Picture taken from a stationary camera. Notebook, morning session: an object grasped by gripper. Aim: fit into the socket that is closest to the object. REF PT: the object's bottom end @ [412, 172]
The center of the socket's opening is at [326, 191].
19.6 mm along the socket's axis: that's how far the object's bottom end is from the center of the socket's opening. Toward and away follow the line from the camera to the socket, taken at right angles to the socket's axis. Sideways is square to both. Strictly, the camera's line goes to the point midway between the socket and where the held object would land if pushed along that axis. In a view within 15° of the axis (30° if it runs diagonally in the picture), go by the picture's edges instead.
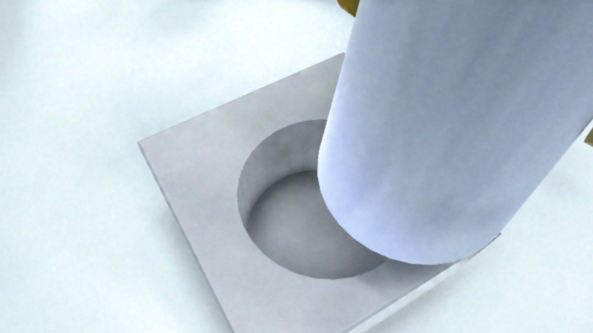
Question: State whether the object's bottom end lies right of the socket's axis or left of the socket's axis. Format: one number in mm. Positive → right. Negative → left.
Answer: 24
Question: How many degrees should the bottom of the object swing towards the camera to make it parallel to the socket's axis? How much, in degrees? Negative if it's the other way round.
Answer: -2
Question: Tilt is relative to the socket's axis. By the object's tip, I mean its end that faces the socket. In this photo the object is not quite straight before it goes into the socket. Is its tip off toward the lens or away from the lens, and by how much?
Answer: Toward the lens, 2°
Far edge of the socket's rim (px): [353, 124]
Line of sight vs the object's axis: 35°
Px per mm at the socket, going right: 2.9
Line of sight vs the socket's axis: 28°
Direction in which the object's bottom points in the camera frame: [-0.02, 0.50, 0.86]
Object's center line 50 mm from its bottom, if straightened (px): [478, 49]
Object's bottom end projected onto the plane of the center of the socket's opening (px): [397, 201]
